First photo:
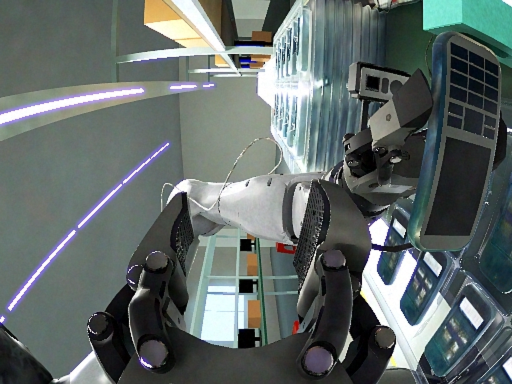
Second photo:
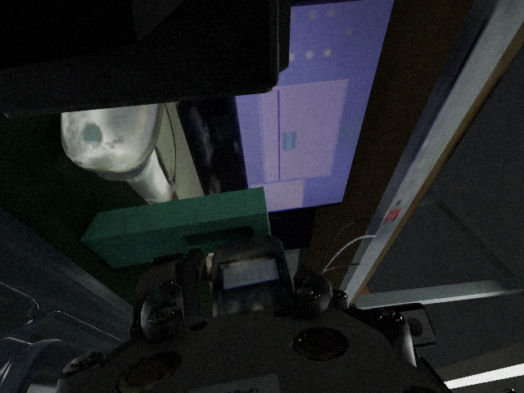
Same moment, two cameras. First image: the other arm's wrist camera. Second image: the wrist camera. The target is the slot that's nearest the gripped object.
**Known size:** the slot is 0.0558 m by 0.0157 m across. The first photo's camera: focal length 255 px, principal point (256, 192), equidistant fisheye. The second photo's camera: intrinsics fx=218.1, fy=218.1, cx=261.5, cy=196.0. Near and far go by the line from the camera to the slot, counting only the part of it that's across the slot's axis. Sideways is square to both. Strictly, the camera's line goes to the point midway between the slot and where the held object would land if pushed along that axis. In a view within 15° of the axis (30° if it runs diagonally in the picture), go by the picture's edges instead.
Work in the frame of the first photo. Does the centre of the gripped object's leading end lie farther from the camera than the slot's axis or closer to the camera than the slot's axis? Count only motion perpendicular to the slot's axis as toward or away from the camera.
Closer
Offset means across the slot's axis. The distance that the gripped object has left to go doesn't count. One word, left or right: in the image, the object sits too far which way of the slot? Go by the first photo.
left
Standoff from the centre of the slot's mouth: 3.5 mm
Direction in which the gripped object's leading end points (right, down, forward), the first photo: [0.08, -0.95, -0.29]
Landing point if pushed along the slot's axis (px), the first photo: (469, 35)
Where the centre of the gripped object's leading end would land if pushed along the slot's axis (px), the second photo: (246, 236)
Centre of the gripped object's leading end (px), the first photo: (469, 41)
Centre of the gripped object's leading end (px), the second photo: (246, 240)
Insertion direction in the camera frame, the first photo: [0.02, -0.90, -0.43]
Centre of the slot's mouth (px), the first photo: (486, 46)
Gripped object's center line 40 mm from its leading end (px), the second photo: (253, 294)
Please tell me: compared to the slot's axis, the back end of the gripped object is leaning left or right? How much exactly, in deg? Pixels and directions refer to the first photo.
Right, 4.0°
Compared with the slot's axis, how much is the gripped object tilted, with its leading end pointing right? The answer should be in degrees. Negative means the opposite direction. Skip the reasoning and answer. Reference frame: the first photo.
-4.0
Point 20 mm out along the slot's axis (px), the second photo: (216, 260)
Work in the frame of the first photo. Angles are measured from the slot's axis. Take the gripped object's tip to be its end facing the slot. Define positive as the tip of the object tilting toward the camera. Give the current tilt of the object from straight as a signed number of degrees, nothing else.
-7.8
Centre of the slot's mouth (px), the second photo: (218, 237)
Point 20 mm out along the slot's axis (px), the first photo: (484, 75)
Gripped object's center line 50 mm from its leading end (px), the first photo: (466, 122)
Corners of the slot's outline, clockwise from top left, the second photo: (178, 236), (252, 225), (255, 237), (186, 248)
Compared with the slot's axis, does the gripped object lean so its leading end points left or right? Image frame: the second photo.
Left
